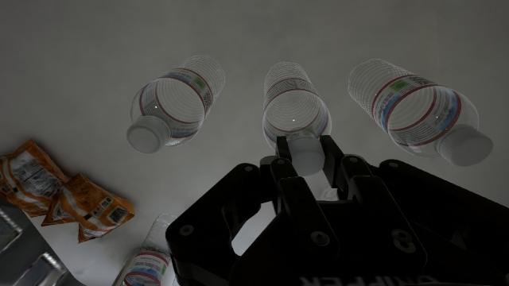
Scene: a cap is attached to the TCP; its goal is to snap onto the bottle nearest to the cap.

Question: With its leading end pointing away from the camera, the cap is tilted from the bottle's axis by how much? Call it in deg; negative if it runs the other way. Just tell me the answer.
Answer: -10

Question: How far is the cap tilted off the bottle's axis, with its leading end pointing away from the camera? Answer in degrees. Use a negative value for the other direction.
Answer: -10
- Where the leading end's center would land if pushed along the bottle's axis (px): (299, 139)
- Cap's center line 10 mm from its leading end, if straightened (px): (304, 157)
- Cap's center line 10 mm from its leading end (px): (304, 159)
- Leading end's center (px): (302, 149)
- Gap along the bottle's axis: 16.3 mm
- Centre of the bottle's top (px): (300, 143)
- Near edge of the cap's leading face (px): (298, 135)
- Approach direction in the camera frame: [0.05, -0.51, 0.86]
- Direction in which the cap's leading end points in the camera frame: [0.00, -0.64, 0.77]

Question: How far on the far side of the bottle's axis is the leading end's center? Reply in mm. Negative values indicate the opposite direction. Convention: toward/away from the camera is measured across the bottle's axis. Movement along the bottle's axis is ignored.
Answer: -4.7
